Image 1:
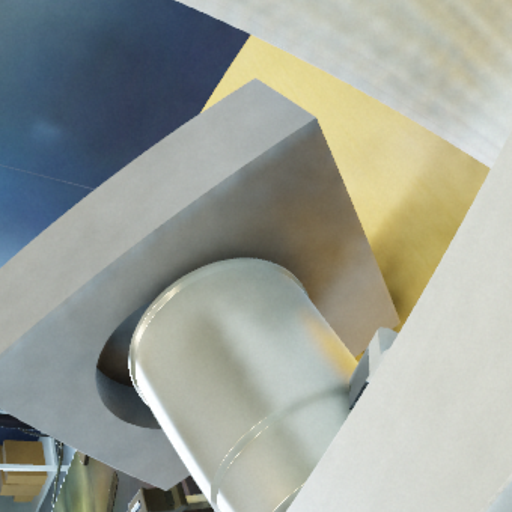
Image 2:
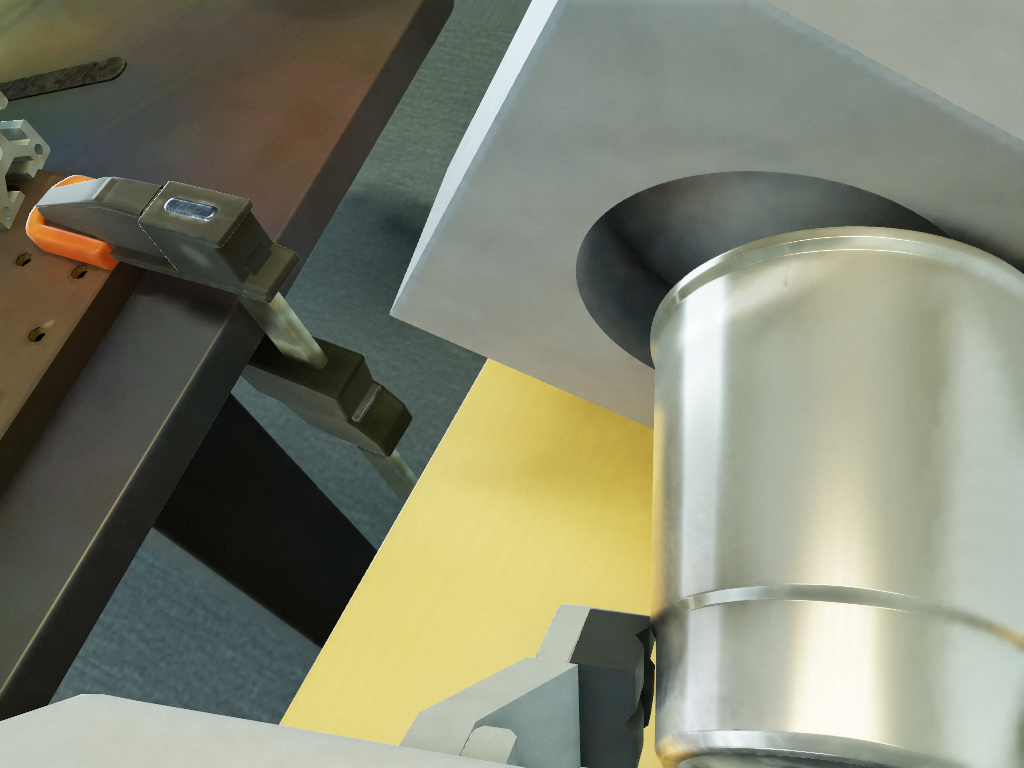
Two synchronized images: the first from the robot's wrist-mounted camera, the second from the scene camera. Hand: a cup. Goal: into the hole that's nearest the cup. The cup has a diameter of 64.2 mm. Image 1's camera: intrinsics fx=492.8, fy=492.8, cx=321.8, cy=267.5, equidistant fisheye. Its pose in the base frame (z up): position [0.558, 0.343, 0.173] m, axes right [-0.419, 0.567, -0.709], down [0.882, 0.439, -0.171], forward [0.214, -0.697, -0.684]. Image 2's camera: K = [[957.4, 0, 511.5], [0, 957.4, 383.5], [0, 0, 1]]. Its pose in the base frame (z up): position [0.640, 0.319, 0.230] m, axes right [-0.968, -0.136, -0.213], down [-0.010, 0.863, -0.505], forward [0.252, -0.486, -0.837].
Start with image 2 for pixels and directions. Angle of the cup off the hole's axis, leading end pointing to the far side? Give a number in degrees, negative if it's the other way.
+2.0
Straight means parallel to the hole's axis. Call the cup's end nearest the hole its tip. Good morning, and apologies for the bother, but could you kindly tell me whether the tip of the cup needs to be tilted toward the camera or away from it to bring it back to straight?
Toward
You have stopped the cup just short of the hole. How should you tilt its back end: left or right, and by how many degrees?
Left, 5.6°
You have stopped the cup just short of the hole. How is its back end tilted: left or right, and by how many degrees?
Right, 5.6°
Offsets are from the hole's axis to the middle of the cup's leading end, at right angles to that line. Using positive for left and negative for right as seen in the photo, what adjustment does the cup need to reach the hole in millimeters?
+13 mm
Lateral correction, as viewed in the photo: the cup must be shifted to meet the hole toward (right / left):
Left
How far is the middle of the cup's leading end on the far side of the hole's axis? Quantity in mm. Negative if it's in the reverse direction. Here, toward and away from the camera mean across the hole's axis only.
+4
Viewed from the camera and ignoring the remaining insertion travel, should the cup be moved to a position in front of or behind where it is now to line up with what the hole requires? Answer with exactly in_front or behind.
in_front
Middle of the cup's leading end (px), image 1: (224, 345)
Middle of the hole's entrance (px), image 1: (194, 364)
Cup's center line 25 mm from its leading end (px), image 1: (258, 395)
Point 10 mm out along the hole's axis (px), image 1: (204, 385)
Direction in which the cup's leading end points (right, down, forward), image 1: [-0.53, -0.47, 0.71]
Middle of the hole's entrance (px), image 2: (768, 308)
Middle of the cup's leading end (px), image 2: (840, 349)
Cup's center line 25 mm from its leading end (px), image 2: (838, 481)
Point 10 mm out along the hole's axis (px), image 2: (758, 357)
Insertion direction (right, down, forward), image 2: [0.27, -0.85, 0.45]
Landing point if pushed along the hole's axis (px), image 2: (843, 330)
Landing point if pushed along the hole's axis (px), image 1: (219, 337)
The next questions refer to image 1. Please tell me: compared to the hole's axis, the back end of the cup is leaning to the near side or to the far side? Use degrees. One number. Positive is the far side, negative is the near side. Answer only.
-5.4
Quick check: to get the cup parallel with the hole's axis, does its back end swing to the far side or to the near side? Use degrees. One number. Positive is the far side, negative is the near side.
+5.4
